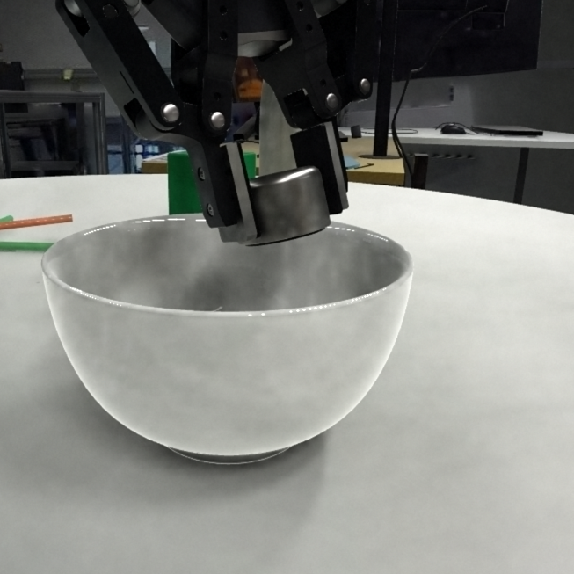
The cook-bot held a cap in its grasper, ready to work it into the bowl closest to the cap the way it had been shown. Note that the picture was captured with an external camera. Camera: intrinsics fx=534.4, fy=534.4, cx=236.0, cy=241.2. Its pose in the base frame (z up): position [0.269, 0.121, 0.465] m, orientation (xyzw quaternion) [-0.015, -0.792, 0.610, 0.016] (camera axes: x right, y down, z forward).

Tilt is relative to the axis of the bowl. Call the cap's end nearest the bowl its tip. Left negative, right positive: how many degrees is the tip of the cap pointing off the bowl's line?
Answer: 13°
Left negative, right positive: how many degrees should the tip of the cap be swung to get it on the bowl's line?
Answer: -13°
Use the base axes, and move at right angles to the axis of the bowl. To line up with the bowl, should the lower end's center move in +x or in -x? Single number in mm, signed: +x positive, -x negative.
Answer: 23.3
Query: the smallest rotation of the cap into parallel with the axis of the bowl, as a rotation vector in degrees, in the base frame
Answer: [-9, -13, 0]
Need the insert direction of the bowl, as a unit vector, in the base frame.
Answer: [0.00, 0.00, -1.00]
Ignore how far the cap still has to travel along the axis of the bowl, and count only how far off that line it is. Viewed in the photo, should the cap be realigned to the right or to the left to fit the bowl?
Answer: Left
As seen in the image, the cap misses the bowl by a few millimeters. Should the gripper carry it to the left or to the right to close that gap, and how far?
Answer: To the left, 24.0 mm
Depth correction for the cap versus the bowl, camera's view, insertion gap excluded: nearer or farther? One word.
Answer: farther
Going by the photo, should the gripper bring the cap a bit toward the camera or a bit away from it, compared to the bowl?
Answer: A bit away from the camera, 6.7 mm.
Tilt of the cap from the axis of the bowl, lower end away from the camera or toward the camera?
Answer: Toward
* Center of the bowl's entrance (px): (228, 247)
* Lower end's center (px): (284, 236)
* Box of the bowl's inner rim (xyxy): [50, 213, 404, 313]
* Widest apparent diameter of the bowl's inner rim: 354 px
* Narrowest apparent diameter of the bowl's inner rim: 100 px
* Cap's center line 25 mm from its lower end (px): (271, 177)
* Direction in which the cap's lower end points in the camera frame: [0.22, 0.97, 0.10]
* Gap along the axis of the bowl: 7.2 mm
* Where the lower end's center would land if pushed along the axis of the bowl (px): (284, 253)
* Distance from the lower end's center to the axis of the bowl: 24.9 mm
